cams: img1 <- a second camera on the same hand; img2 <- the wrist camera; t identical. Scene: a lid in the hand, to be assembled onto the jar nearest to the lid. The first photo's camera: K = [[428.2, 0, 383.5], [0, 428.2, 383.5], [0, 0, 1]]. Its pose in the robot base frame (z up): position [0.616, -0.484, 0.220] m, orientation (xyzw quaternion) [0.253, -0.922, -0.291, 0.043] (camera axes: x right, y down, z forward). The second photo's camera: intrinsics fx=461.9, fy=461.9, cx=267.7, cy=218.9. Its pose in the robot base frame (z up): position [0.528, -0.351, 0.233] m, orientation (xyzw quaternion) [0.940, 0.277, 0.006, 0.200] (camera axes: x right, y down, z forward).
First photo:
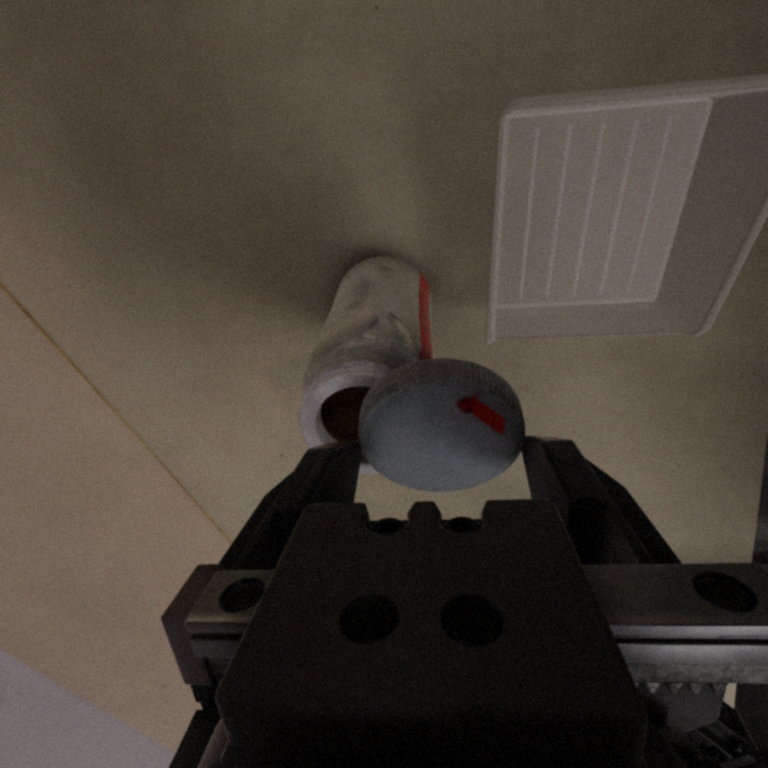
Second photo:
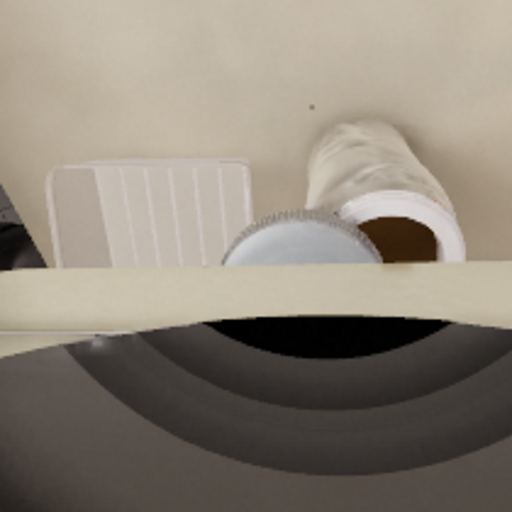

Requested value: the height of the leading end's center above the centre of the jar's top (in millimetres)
3.5

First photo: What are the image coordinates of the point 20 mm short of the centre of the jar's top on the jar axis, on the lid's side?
(355, 472)

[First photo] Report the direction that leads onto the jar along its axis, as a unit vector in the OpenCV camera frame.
[0.07, -0.56, 0.83]

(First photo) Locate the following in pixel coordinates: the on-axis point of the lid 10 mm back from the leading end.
(440, 445)

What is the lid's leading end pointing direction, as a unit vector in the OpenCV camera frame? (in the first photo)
[0.07, -0.63, 0.77]

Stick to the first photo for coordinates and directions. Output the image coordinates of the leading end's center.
(439, 421)

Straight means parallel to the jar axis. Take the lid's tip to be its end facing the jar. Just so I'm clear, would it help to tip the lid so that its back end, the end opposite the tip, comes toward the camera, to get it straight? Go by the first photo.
Yes

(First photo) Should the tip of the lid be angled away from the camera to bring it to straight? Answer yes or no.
yes

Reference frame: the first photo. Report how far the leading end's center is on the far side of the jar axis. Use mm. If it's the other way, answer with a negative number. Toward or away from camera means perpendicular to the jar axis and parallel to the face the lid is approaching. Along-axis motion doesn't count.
-8.2

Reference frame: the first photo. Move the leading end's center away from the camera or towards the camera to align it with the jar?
Away

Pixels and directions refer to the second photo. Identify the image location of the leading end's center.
(301, 289)

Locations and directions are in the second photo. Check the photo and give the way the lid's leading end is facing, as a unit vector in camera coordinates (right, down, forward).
[0.10, -0.29, 0.95]

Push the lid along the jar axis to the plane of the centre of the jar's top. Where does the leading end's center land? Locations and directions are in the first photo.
(438, 415)

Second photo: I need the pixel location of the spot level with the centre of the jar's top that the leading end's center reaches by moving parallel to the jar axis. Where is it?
(301, 283)

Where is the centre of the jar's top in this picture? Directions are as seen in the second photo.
(388, 268)

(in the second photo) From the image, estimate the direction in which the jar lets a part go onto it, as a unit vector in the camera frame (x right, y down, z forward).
[0.10, -0.38, 0.92]

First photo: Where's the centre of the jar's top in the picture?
(362, 429)

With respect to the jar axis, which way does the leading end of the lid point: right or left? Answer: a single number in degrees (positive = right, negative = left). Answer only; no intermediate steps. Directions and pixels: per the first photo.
0

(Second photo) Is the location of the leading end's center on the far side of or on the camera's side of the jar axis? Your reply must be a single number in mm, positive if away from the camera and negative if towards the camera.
2.6

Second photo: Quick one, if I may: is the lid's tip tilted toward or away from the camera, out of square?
Away

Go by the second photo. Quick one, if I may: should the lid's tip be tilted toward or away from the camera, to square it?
Toward
